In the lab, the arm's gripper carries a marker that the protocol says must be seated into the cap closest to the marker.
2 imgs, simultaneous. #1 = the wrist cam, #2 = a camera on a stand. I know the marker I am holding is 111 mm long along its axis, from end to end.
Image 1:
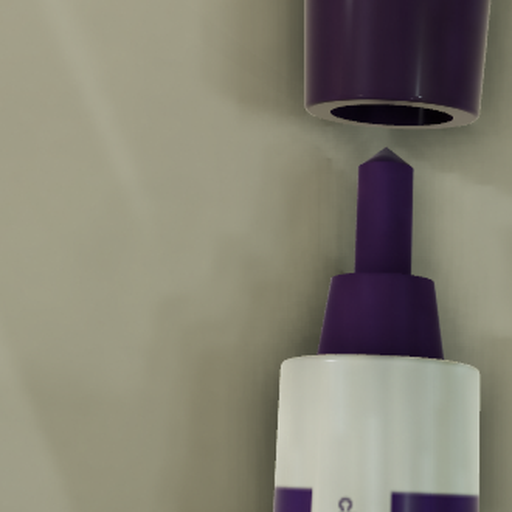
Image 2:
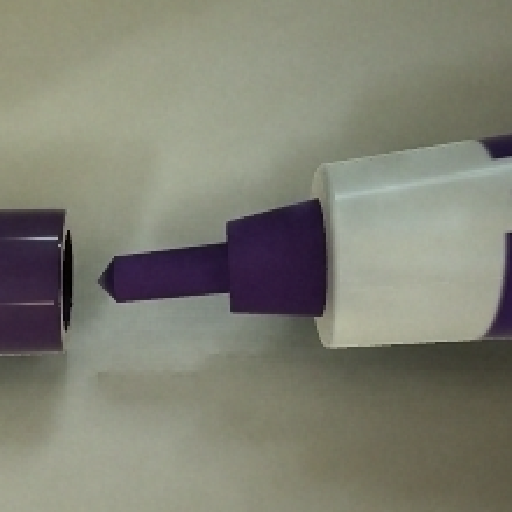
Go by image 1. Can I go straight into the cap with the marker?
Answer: No. Tilt the marker's tail end 7° further from the camera, pivoting on its leading end. Then push it straight in.

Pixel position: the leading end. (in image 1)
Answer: [386, 146]

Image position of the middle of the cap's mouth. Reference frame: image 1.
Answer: [391, 115]

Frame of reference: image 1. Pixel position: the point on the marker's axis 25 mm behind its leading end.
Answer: [378, 438]

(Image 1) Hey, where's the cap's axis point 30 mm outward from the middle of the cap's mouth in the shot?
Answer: [374, 463]

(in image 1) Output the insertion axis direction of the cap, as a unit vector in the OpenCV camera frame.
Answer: [0.06, -0.97, 0.24]

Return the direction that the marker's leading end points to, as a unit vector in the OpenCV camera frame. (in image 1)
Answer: [0.04, -0.93, 0.35]

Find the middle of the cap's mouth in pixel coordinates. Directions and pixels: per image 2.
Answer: [67, 281]

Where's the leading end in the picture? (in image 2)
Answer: [96, 281]

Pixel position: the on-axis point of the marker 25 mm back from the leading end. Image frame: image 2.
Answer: [405, 248]

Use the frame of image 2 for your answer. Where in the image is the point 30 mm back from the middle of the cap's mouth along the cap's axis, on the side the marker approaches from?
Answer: [427, 271]

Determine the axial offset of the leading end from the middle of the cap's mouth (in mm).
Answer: 3 mm

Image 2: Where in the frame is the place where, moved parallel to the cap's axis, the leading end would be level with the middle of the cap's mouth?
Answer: [67, 282]

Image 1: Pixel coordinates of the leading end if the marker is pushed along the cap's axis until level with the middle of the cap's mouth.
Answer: [388, 114]
